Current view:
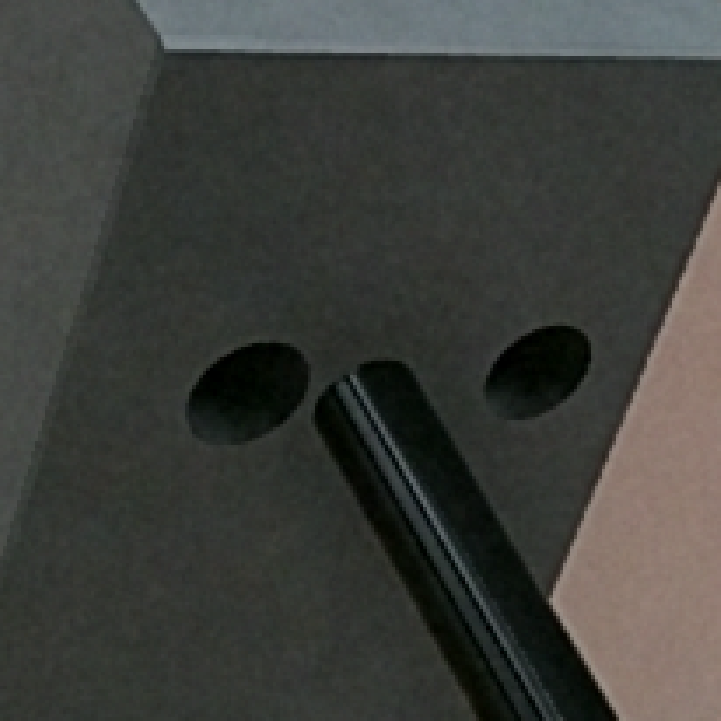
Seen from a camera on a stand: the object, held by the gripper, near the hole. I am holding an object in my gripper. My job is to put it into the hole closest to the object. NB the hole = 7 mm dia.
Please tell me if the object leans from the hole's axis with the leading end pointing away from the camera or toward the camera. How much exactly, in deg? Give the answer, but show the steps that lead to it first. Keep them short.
If it were straight, the object would be seen about 49° from end-on
It's seen about 52° from end-on
Its tail end leans 52 - 49 = 3° away from the camera, so its leading end points toward the camera
Final answer: Toward, 3°

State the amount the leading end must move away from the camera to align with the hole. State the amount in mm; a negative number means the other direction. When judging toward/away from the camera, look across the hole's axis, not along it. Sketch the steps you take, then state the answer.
Leading end at [364, 400], hole at [249, 393]
Gap along the axis ≈ 6.0 mm
Pushed straight in, it lands at [319, 329]
Its miss has a component of 17.3 px toward the camera
Scale that way ≈ 12.69 px/mm
Offset = 17.3 / 12.69 = 1.4 mm
Final answer: +1.4

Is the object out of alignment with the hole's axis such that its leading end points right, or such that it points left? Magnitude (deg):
Right, 2°
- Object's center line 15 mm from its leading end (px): [486, 614]
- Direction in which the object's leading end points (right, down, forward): [-0.50, -0.58, 0.65]
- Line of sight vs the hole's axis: 47°
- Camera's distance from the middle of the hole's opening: 14.7 cm
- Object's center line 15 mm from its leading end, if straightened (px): [491, 596]
